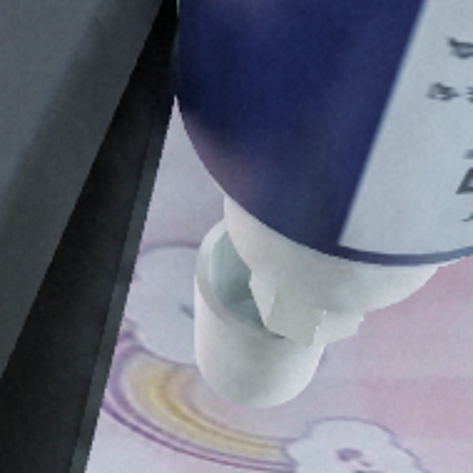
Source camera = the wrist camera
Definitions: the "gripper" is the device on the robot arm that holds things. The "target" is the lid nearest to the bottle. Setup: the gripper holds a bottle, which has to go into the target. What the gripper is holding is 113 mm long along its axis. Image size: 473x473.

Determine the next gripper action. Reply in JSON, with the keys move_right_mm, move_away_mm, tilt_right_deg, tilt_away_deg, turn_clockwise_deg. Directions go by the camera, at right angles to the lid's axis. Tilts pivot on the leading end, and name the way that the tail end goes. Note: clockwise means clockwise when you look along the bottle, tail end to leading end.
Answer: {"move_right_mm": -4.9, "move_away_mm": 5.1, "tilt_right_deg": -1, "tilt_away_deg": 7, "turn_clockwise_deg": 0}
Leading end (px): (311, 288)
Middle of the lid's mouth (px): (272, 270)
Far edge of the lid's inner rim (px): (284, 217)
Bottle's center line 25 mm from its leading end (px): (346, 185)
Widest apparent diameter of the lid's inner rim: 128 px
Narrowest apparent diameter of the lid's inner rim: 111 px
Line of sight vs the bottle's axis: 23°
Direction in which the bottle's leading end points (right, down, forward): [-0.12, 0.51, 0.85]
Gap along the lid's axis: 7 mm
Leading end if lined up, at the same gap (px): (277, 241)
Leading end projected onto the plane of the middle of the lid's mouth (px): (304, 315)
